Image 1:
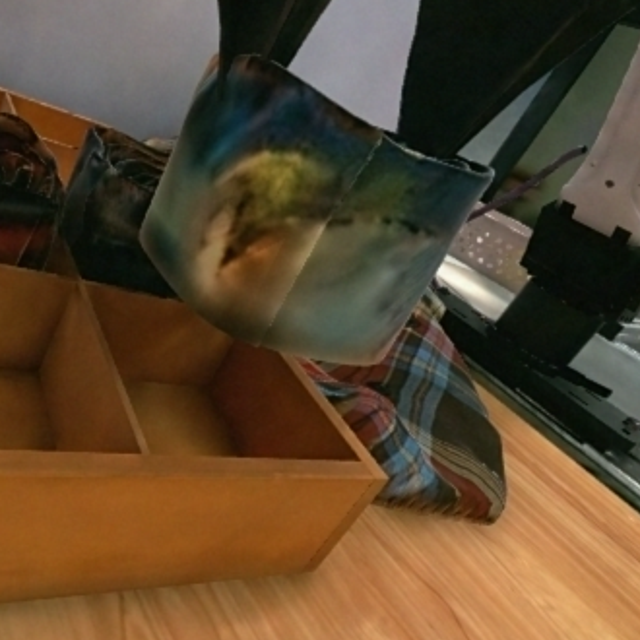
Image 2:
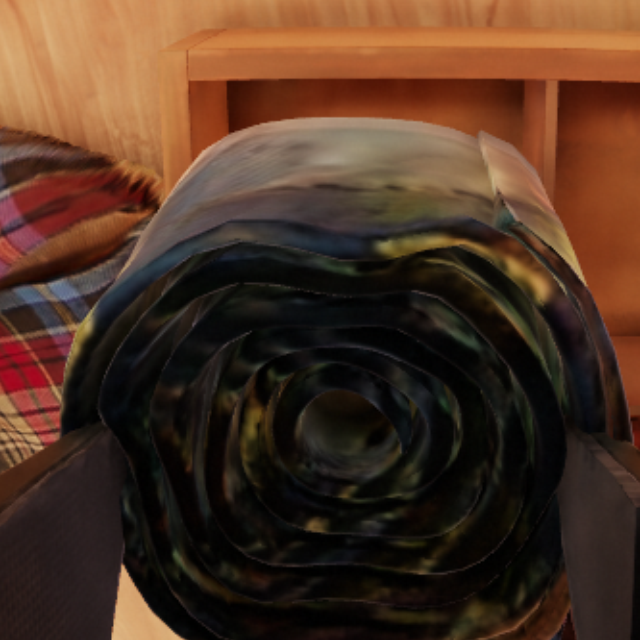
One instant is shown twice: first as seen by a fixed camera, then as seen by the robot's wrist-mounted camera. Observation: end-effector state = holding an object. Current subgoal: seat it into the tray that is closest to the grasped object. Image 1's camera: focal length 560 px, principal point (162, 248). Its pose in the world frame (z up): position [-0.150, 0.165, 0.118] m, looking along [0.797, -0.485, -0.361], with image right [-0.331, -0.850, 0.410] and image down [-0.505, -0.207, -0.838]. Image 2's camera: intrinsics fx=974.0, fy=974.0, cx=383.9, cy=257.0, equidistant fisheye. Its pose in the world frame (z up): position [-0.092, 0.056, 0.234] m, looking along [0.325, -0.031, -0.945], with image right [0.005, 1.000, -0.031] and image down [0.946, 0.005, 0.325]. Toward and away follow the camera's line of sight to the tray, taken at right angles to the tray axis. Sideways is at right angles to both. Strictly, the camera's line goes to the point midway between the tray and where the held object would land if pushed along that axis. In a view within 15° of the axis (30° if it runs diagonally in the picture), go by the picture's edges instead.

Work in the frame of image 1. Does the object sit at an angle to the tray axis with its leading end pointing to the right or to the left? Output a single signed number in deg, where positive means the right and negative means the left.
3
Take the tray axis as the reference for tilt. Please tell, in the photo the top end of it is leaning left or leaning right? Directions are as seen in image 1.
left
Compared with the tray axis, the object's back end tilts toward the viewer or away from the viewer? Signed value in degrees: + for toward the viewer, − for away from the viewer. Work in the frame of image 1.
-2
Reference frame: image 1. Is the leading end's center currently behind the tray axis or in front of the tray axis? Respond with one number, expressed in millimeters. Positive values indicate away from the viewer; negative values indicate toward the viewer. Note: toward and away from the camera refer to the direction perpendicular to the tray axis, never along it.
0.3
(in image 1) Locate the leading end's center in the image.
(256, 288)
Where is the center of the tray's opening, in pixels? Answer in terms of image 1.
(213, 367)
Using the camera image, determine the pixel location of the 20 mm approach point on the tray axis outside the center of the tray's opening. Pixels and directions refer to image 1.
(239, 322)
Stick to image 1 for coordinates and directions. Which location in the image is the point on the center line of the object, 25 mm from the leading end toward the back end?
(290, 222)
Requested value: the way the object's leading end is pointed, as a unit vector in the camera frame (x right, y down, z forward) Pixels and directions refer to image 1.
[-0.38, 0.87, 0.32]
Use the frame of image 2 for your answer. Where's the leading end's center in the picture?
(361, 308)
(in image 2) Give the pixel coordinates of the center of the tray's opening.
(367, 251)
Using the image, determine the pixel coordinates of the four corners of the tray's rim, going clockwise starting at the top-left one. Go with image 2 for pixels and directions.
(187, 78), (548, 78), (532, 408), (209, 404)
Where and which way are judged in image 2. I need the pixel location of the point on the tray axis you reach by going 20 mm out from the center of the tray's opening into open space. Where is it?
(363, 281)
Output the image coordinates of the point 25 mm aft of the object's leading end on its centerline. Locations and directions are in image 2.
(356, 368)
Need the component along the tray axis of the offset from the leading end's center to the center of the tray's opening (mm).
33.6
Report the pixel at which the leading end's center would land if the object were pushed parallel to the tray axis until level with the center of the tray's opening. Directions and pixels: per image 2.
(369, 254)
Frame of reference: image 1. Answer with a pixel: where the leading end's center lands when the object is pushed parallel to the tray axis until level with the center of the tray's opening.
(212, 365)
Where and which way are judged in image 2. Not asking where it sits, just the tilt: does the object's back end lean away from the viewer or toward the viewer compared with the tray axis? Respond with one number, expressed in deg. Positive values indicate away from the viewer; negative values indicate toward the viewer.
3
